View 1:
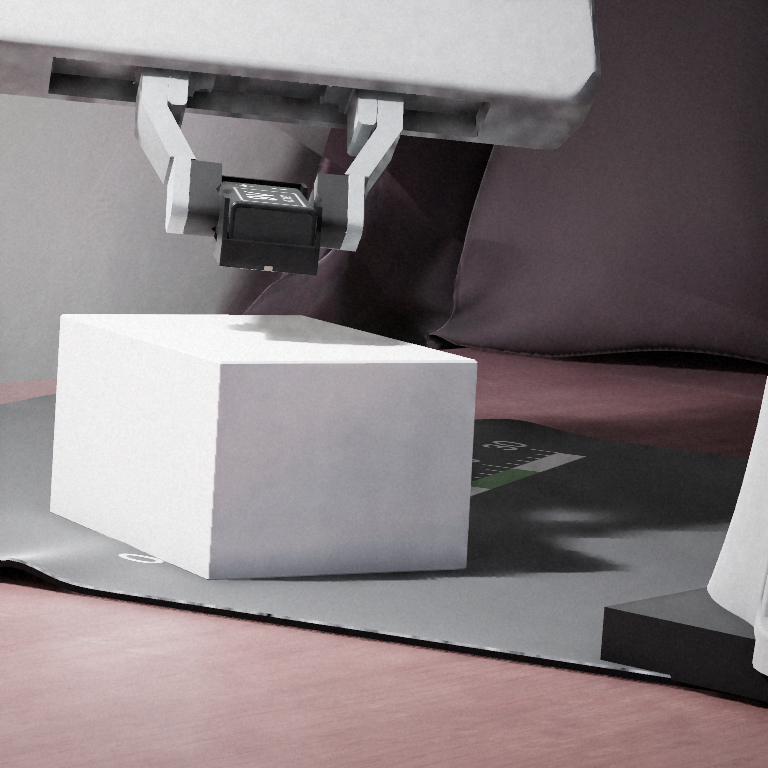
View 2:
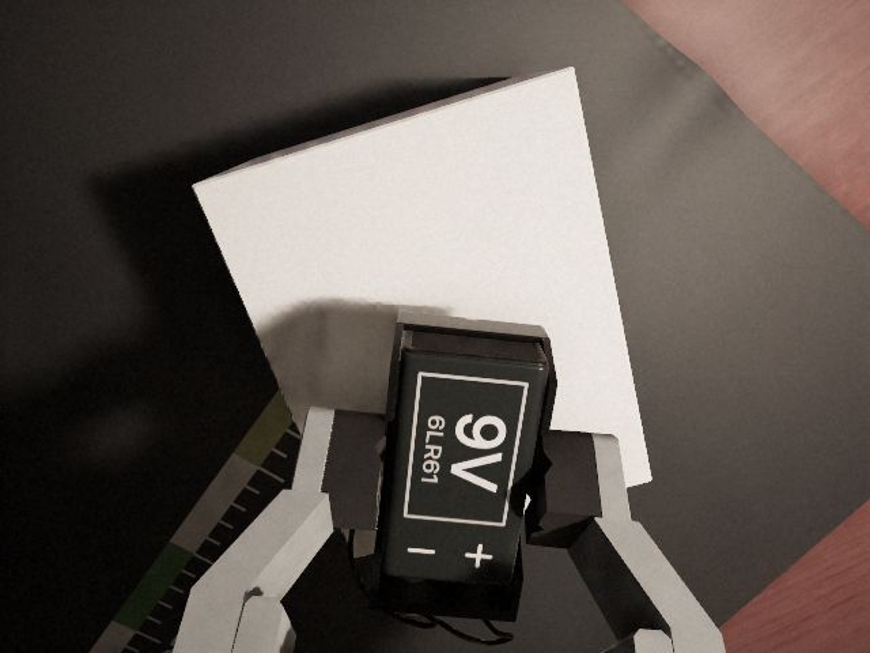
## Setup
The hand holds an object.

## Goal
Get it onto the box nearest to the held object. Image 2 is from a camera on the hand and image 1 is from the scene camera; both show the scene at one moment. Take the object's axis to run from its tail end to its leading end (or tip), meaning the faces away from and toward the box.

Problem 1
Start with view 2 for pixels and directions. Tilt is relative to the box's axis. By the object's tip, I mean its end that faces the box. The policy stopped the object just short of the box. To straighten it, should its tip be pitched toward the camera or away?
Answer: Its tip should be pitched toward the camera.
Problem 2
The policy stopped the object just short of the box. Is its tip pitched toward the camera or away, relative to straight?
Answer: Its tip is pitched away from the camera.
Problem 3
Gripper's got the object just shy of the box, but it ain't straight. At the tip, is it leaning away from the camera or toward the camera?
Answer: Away
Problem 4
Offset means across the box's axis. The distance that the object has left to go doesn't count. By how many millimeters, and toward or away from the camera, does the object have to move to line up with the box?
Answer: 11.1 mm toward the camera.
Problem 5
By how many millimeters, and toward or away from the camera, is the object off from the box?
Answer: 11.1 mm away from the camera.
